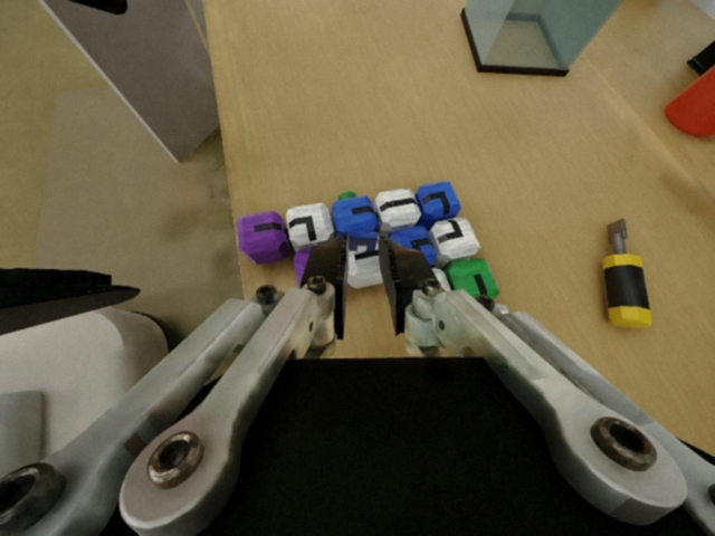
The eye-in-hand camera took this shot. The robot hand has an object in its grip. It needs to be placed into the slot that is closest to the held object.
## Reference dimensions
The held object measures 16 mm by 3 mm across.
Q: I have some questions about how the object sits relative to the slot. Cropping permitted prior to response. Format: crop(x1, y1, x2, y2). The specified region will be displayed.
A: crop(300, 190, 420, 310)
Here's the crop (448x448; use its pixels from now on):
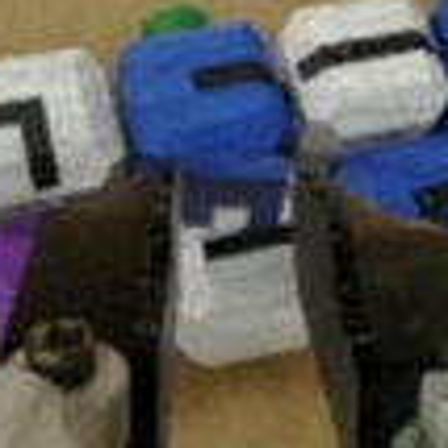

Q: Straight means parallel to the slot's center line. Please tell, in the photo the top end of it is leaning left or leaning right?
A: left

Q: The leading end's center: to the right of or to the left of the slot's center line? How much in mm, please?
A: left, 4.5 mm

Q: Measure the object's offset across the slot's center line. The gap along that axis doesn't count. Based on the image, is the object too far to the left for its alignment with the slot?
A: Yes

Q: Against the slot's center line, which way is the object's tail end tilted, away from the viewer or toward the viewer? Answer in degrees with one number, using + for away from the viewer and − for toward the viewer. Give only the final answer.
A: -3

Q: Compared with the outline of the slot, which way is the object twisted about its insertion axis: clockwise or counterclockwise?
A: It's twisted clockwise.

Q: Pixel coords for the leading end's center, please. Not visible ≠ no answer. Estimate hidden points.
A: (229, 225)

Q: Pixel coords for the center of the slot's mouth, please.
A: (253, 239)

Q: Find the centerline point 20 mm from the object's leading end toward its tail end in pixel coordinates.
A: (233, 174)

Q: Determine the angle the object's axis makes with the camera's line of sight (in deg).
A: 21°

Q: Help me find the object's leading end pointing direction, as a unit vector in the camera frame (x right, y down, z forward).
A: [-0.01, 0.30, 0.95]

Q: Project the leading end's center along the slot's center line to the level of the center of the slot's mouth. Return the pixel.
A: (226, 237)

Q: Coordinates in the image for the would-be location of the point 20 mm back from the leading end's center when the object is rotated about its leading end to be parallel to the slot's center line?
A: (242, 169)

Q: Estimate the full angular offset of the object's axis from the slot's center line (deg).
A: 4°
